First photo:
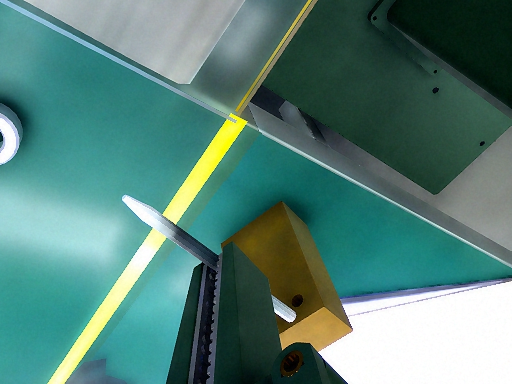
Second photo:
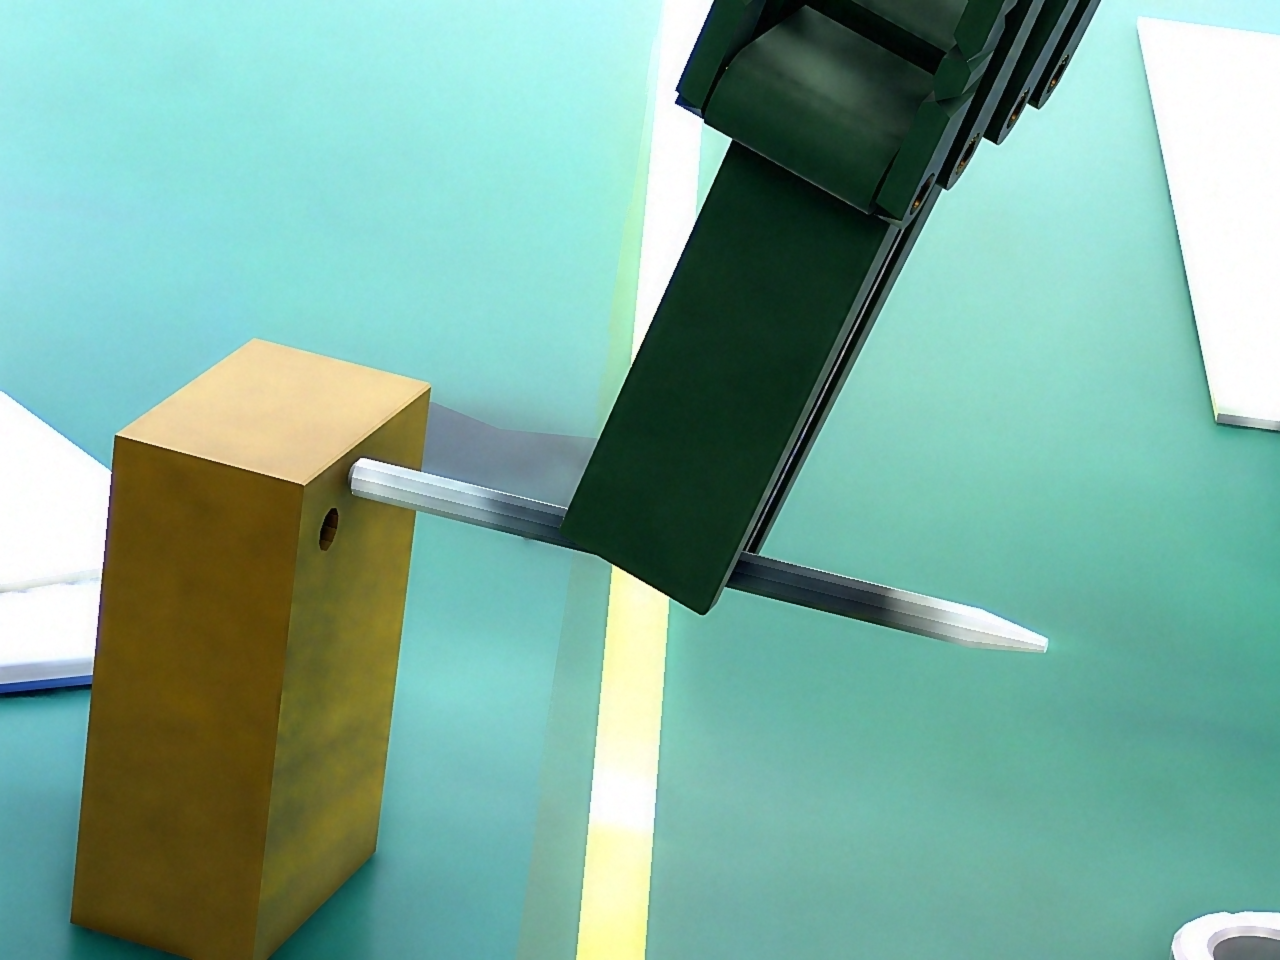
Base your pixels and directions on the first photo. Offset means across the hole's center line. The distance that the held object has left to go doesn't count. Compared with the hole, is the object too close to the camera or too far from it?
Too close
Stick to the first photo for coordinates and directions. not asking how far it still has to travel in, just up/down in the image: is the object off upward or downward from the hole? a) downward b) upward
a
